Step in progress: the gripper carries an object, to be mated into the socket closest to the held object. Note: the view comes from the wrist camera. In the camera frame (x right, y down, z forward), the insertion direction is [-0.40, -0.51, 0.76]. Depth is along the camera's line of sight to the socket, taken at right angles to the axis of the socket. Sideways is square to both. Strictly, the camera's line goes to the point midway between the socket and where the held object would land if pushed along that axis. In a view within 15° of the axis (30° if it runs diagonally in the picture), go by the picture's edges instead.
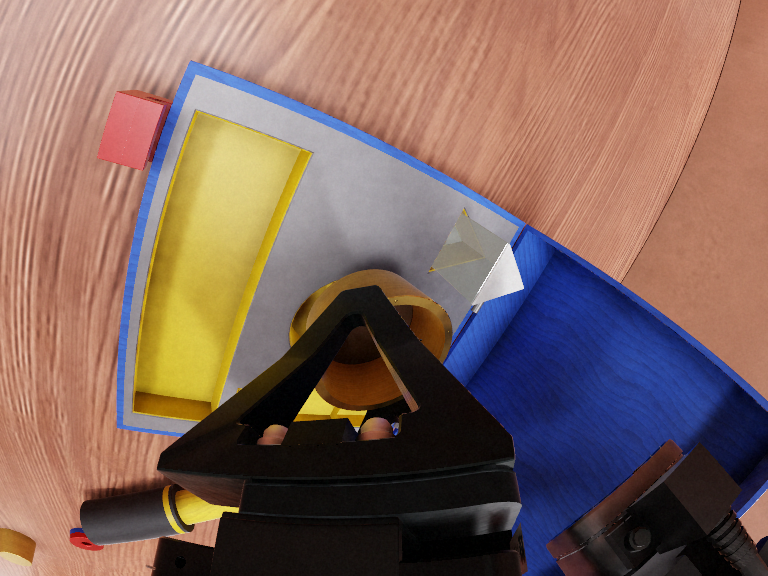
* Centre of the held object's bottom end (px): (362, 320)
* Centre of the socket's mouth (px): (347, 329)
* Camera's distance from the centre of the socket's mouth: 18.0 cm
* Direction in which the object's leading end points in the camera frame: [-0.38, -0.52, 0.76]
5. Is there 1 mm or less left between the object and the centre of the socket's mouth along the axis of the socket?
No
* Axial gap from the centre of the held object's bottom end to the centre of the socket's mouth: 17.6 mm
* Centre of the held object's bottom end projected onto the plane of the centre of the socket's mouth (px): (349, 298)
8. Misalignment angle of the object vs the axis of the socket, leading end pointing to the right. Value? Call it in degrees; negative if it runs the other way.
1
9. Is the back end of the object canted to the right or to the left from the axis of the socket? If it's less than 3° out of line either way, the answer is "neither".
neither
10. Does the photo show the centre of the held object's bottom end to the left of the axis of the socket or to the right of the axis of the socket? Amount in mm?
8.1 mm right
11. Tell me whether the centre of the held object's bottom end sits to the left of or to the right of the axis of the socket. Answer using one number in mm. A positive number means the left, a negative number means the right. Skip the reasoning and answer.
-8.1
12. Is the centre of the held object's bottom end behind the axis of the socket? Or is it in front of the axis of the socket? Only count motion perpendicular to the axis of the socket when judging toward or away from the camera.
In front
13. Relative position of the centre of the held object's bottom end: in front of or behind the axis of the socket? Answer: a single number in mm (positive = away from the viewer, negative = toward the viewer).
-16.5
